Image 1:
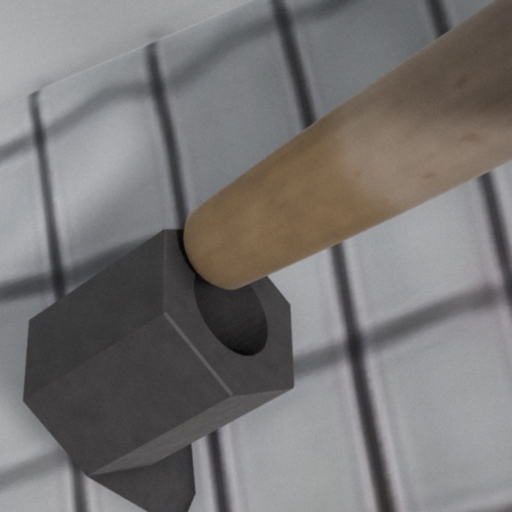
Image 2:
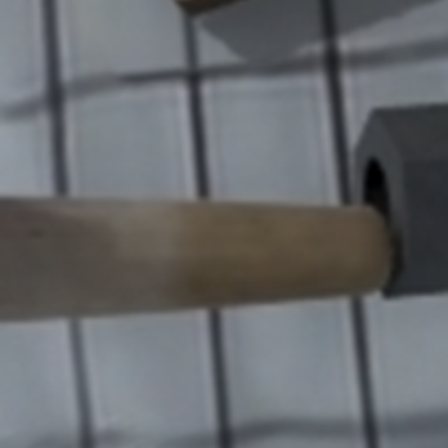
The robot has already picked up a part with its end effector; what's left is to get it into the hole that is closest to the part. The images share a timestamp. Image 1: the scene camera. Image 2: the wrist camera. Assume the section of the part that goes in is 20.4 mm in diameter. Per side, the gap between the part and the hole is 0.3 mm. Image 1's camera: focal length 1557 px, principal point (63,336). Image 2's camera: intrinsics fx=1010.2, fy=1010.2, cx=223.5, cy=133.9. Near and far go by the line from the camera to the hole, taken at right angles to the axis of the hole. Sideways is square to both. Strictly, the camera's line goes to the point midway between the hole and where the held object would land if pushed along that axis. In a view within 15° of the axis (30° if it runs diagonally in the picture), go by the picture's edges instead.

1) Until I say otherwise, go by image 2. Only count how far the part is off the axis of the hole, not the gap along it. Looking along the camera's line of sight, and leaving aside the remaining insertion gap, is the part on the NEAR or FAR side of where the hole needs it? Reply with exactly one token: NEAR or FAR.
NEAR
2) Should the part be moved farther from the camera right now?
Yes
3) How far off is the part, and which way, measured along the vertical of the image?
10 mm toward the bottom
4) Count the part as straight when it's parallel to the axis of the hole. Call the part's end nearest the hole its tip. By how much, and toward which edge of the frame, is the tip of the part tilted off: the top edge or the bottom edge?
4° toward the bottom edge
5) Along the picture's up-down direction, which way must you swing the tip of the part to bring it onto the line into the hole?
Upward
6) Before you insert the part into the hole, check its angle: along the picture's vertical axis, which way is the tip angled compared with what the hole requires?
Down
